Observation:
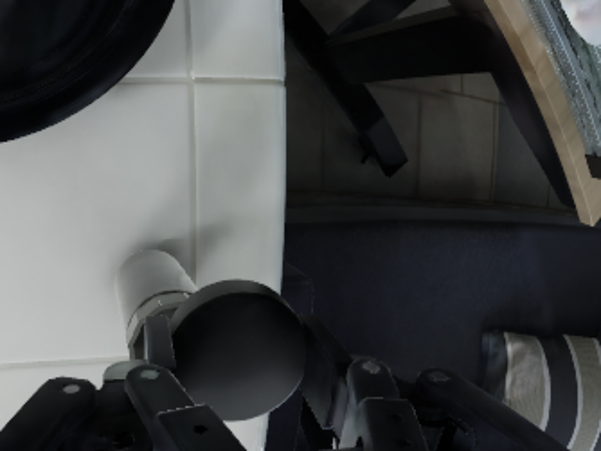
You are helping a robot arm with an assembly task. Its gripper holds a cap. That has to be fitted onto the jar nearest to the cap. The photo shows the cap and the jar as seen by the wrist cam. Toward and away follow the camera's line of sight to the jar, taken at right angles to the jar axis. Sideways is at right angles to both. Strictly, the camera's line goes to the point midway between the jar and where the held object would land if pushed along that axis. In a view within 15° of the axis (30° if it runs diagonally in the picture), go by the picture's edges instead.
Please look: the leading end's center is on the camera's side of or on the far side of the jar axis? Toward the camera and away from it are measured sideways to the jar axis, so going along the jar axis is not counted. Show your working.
Leading end at [232, 344], jar at [179, 349]
Gap along the axis ≈ 28.5 mm
Pushed straight on, it lands at [211, 314]
Its miss has a component of 15.1 px towards the camera
Scale that way ≈ 2.35 px/mm
Offset = 15.1 / 2.35 = 6.4 mm
=> camera's side
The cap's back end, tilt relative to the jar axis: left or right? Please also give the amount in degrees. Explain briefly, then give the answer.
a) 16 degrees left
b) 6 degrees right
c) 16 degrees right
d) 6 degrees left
Leading end at [232, 344]
10 mm back along its center line: [237, 358]
If it were straight, that would be at [241, 356]
The difference has a component of 3.6 px left
At about 3.19 px/mm, that's 3.6 / 3.19 = 1.1 mm
Its back end leans asin(1.1 / 10) = 6° that way, so its leading end points right
=> d
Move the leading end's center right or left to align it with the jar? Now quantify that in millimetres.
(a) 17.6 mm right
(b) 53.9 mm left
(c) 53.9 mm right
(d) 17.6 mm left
d
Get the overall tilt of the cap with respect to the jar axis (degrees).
7 degrees
